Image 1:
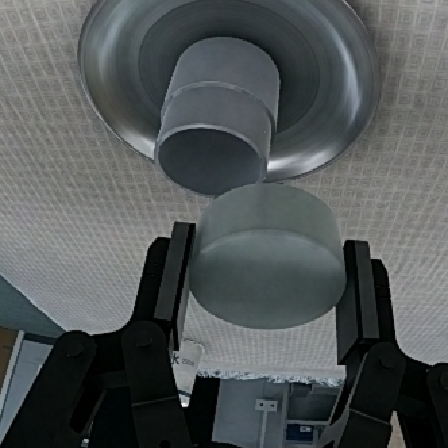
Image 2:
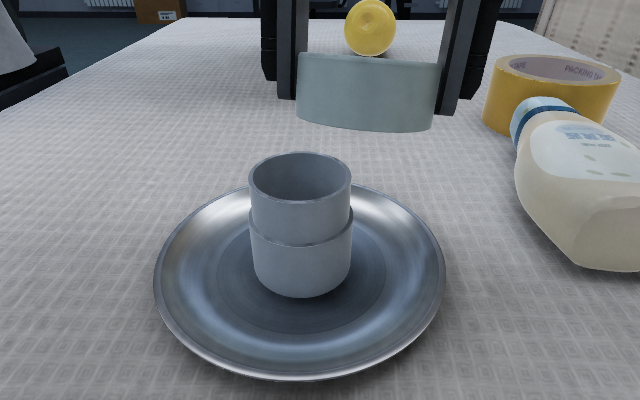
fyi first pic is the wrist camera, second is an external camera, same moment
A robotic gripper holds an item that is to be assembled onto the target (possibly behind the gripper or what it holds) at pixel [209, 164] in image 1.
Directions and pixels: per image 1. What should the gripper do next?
Tilt the item's rear end 14° to the far side, pivoting on its leading end. Move the item 25.5 mm left and 1.6 mm to the near side. Then slide it straight on.
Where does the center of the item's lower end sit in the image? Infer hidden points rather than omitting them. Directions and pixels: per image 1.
[268, 239]
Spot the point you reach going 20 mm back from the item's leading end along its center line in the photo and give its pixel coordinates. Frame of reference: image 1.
[266, 283]
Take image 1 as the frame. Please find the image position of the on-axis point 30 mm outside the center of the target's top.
[196, 231]
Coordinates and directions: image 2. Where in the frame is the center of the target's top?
[300, 174]
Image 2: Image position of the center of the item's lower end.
[362, 119]
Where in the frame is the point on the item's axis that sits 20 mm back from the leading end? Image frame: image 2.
[368, 64]
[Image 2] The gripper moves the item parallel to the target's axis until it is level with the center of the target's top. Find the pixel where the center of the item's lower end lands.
[357, 182]
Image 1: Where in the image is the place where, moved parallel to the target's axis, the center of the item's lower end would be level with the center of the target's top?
[274, 176]
